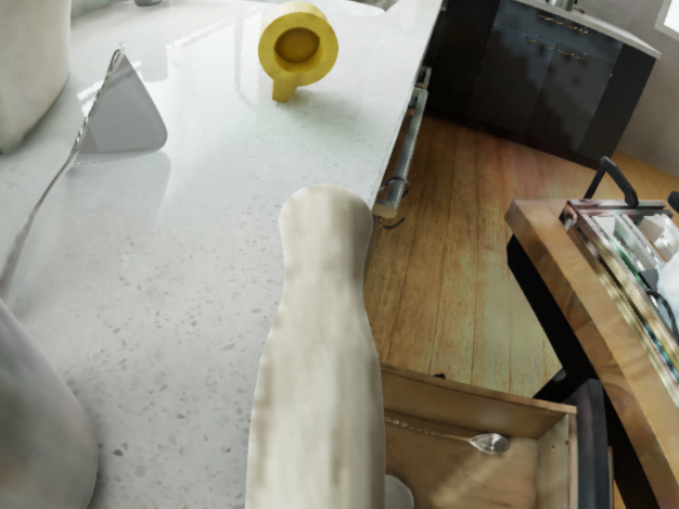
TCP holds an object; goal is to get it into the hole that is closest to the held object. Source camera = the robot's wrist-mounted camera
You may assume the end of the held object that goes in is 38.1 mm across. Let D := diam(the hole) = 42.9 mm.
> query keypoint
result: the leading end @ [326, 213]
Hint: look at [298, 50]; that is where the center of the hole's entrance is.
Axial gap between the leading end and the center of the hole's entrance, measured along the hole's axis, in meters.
Hard to tell at this size: roughly 0.214 to 0.252 m. A closer look would settle it.
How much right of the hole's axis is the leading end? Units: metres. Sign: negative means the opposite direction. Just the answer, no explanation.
-0.002
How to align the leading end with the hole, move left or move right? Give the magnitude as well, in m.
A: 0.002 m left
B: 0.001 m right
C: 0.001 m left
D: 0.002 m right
D
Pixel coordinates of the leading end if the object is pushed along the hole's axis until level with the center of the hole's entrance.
[294, 46]
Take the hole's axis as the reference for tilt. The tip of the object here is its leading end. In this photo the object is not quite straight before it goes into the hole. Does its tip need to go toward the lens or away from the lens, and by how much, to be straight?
Away from the lens, 3°
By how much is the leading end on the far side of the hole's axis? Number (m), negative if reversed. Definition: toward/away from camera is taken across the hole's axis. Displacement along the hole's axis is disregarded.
-0.004
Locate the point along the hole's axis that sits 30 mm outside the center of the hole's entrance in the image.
[300, 62]
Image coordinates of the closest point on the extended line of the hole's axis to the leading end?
[333, 219]
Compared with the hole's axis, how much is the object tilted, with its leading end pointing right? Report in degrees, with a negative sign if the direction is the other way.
+10
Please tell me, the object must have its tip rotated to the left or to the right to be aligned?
To the left.
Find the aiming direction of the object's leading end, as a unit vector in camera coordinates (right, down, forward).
[0.00, -0.73, 0.69]
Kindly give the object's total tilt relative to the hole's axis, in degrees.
10°
